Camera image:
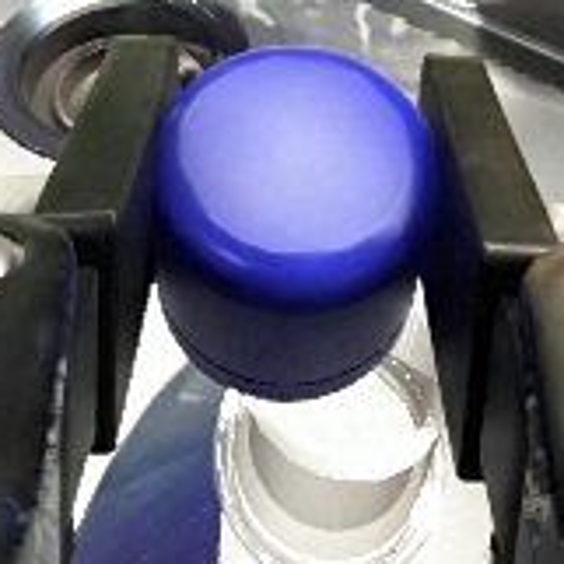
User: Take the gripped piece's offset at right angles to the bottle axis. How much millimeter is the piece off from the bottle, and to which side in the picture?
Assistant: 9 mm to the left
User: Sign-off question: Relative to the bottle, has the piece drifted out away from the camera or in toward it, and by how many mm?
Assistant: Out away from the camera, 3 mm
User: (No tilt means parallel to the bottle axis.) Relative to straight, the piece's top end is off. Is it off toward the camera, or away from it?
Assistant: toward
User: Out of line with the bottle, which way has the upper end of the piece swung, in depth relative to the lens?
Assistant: Toward the lens
